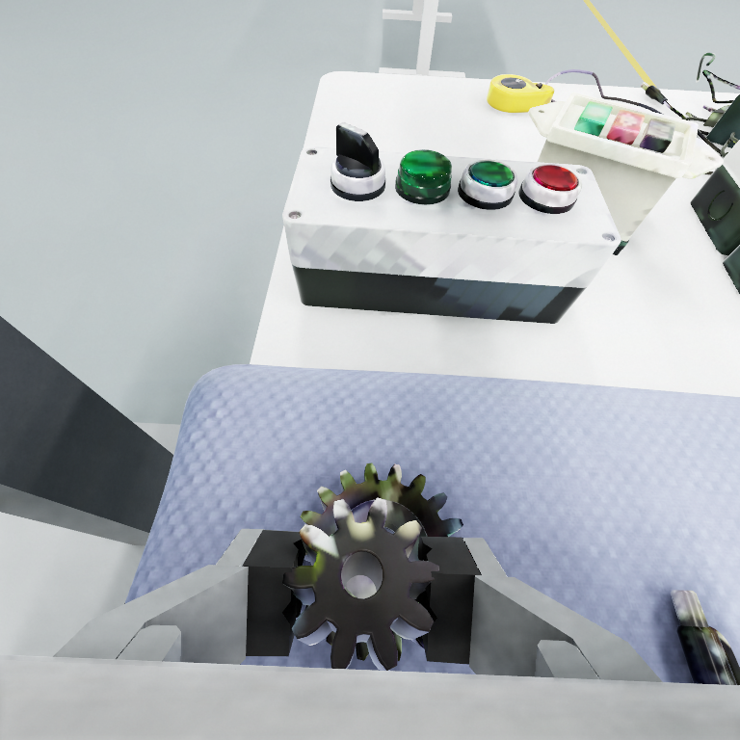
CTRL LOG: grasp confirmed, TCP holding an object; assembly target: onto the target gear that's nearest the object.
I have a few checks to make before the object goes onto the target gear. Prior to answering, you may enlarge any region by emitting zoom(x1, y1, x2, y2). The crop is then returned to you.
zoom(170, 370, 540, 740)
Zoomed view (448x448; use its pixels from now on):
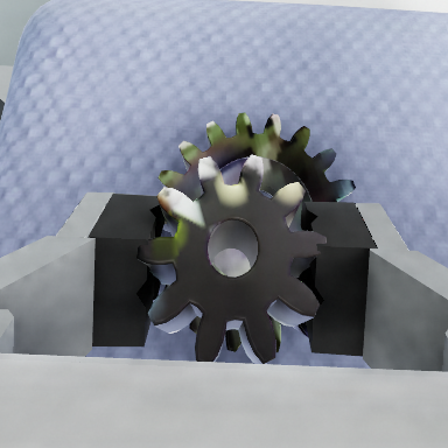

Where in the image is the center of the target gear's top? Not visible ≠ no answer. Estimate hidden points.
[256, 217]

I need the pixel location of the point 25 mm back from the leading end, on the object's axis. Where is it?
[232, 246]

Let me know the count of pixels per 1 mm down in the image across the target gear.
4.8

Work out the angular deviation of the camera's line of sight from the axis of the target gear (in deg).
7°

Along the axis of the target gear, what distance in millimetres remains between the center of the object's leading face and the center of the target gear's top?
Unclear when looking along the axis: roughly 5 to 18 mm. A look from the side would help.

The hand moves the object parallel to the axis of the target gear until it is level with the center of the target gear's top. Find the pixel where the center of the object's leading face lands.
[230, 271]

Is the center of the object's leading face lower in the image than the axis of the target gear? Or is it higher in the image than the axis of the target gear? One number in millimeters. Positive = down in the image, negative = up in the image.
10.7

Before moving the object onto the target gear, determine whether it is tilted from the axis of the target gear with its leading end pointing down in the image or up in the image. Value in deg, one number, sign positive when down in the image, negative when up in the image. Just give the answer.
7

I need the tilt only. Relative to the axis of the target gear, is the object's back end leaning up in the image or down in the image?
up
